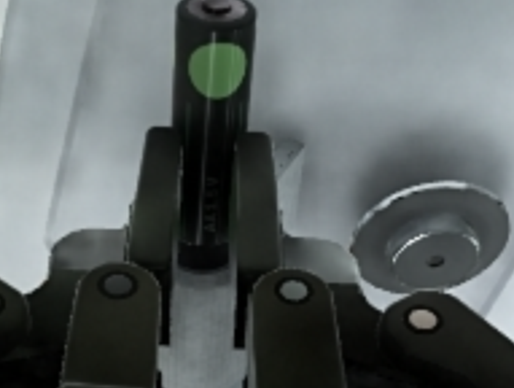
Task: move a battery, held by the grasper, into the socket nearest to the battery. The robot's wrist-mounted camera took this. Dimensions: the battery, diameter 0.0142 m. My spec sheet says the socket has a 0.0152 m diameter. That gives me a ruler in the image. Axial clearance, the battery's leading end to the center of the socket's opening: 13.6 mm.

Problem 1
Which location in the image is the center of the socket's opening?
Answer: [201, 246]

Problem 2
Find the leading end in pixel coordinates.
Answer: [203, 224]

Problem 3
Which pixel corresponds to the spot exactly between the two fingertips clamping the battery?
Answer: [206, 170]

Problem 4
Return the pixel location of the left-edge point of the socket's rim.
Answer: [166, 243]

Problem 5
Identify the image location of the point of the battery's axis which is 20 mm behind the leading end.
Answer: [208, 145]

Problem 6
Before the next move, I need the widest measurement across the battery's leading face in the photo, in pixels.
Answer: 71

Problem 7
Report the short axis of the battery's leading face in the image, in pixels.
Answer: 46

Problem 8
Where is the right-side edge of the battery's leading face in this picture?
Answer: [239, 227]

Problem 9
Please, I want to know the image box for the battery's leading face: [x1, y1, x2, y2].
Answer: [168, 202, 238, 248]

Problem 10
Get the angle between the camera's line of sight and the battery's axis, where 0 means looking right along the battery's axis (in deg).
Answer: 48

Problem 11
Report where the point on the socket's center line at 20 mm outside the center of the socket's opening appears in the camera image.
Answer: [205, 175]

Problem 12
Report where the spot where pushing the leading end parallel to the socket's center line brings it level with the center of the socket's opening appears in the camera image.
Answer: [200, 272]

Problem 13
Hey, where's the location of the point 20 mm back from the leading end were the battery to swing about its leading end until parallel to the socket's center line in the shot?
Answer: [208, 146]

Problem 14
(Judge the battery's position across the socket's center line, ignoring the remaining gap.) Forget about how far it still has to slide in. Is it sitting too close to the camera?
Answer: Yes

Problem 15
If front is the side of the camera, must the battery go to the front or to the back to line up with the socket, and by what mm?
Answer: To the back, 8.1 mm.
